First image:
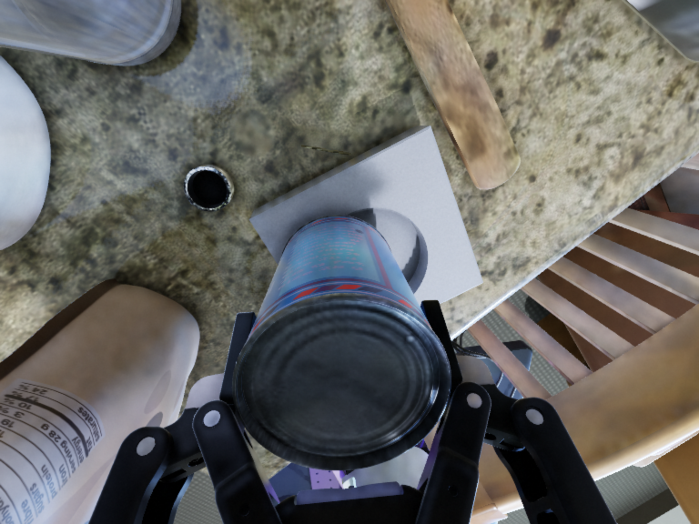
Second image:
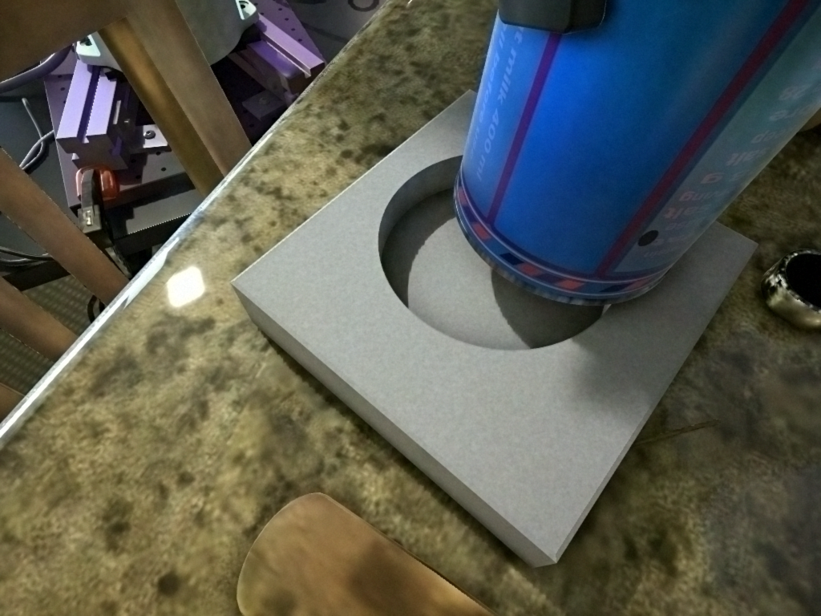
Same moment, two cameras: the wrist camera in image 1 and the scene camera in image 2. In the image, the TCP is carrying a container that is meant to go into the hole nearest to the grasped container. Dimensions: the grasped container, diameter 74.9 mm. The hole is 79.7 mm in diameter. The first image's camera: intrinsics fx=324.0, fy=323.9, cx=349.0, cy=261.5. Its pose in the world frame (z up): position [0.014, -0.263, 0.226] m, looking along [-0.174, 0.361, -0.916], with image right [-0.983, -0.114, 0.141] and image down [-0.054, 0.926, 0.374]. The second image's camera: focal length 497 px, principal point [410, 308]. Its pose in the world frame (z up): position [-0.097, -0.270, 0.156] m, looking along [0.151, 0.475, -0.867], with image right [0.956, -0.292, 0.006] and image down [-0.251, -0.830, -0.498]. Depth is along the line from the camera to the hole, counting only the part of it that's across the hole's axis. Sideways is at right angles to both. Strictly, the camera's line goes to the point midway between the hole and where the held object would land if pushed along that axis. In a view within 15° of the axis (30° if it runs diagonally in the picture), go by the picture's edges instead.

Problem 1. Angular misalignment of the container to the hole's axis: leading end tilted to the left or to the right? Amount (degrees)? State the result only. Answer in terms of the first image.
right, 4°

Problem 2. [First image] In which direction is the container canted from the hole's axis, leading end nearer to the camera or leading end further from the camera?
further

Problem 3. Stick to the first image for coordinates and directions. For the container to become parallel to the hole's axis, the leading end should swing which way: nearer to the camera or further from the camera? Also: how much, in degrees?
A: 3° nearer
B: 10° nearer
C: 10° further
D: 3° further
A

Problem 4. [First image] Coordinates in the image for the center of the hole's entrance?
[371, 265]

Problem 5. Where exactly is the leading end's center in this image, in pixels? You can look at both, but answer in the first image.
[337, 270]

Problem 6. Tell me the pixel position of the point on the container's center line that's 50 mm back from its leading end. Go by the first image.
[339, 306]

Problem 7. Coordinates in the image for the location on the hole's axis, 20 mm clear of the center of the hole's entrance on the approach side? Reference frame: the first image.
[378, 277]

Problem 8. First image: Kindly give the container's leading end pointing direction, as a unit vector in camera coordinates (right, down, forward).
[-0.05, -0.36, 0.93]

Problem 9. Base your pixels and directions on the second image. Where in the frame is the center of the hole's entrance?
[500, 239]

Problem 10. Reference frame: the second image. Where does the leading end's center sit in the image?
[564, 209]

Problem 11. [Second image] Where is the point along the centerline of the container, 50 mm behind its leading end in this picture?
[638, 70]

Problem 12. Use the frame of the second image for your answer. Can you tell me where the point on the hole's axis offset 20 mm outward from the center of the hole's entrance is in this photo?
[511, 197]

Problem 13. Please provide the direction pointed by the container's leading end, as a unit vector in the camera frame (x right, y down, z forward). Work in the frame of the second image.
[-0.09, 0.51, 0.85]

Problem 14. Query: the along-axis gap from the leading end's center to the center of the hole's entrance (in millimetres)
3 mm

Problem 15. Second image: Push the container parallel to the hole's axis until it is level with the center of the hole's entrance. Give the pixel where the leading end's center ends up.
[562, 216]

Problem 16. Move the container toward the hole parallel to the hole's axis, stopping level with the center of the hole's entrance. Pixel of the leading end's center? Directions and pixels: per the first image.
[336, 268]

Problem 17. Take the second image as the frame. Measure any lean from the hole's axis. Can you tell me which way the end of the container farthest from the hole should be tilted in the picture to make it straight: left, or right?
Left

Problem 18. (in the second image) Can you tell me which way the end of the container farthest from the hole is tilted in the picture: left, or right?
Right

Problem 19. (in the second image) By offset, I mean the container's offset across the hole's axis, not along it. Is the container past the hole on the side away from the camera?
Yes

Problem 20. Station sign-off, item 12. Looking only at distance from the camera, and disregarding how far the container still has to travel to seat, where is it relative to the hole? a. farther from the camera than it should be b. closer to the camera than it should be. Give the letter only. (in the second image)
a

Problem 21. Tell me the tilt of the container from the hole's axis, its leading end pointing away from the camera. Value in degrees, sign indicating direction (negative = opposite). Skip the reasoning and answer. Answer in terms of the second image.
-3

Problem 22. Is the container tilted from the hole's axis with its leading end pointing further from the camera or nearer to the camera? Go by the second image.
nearer
